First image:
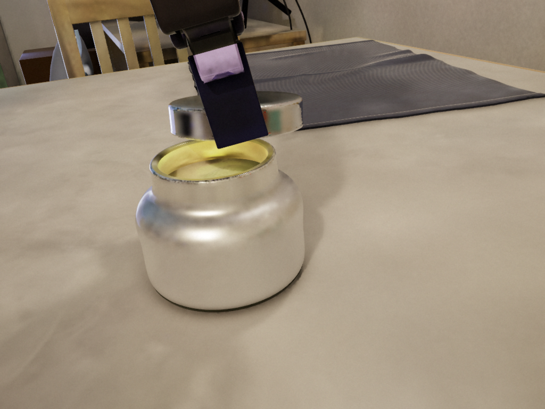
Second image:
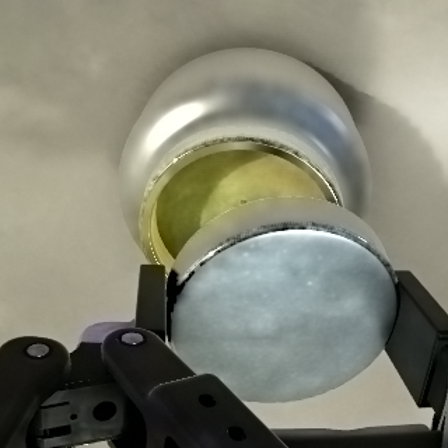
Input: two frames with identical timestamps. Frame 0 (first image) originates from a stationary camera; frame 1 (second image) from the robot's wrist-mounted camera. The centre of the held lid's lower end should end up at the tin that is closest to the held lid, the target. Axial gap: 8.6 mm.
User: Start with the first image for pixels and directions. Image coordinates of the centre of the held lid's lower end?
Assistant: (237, 127)

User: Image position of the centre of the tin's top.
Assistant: (212, 155)

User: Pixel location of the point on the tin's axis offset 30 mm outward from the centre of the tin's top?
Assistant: (204, 91)

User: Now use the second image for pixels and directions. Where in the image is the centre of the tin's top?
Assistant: (241, 236)

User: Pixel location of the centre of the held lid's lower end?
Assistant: (279, 294)

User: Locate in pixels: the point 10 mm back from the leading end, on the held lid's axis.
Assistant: (284, 318)

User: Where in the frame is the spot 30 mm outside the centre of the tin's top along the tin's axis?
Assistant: (237, 300)

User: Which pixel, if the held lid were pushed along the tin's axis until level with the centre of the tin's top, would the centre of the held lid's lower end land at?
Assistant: (279, 277)

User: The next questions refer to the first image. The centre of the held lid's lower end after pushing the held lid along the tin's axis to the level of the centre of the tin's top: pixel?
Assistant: (239, 143)

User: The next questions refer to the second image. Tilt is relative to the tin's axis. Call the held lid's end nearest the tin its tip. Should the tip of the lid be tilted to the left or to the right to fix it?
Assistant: The tip should be tilted to the right.

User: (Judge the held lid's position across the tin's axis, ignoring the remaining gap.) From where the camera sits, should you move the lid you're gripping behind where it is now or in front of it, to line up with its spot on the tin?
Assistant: In front

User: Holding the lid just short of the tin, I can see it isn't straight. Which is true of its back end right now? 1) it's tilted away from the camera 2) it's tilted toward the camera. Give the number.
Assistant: 1

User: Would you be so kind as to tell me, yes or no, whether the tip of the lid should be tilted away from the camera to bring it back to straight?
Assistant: Yes

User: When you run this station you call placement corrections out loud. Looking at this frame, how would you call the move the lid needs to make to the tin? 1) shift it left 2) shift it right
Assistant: 1

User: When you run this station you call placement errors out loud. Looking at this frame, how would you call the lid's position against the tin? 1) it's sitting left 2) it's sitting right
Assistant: 2
